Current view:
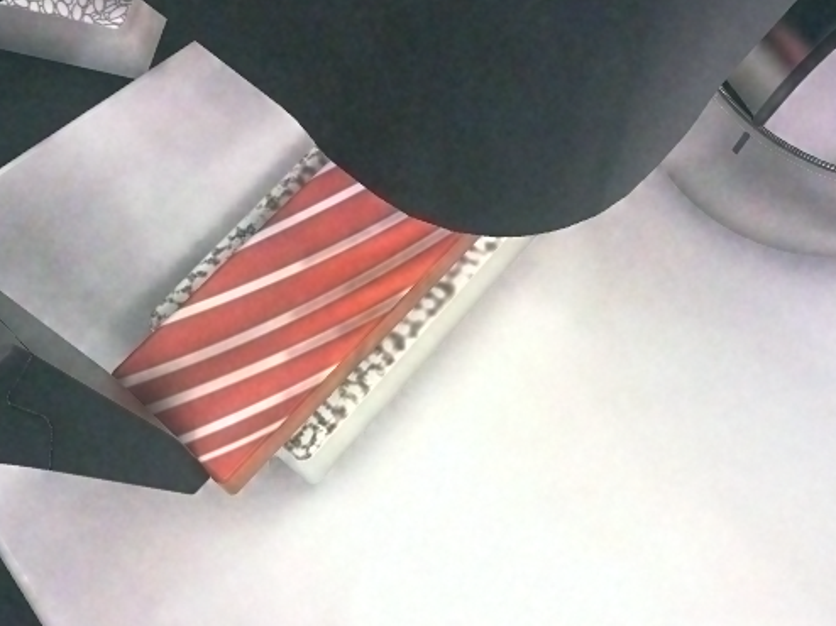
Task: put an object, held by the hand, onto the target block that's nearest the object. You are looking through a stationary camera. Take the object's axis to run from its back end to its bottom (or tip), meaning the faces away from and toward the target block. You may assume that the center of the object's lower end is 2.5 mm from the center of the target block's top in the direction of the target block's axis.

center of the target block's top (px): [363, 237]
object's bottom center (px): [342, 278]
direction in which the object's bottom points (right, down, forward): [0.06, 0.41, 0.91]
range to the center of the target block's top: 17.4 cm
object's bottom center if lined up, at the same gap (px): [363, 231]
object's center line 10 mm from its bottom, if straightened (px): [339, 257]
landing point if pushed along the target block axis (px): [342, 283]
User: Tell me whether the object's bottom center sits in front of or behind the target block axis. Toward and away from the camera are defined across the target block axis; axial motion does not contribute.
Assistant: in front
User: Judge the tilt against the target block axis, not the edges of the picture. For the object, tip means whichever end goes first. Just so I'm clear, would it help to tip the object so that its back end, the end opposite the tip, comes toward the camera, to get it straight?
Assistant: Yes
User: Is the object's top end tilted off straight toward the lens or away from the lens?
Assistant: Away from the lens, 2 degrees.
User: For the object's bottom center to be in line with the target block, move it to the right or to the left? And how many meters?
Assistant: right, 0.004 m
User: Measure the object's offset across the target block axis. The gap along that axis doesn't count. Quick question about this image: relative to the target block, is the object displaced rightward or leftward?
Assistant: It's displaced leftward.
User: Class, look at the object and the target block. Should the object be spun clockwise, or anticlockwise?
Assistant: anticlockwise
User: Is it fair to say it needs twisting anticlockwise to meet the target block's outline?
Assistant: Yes
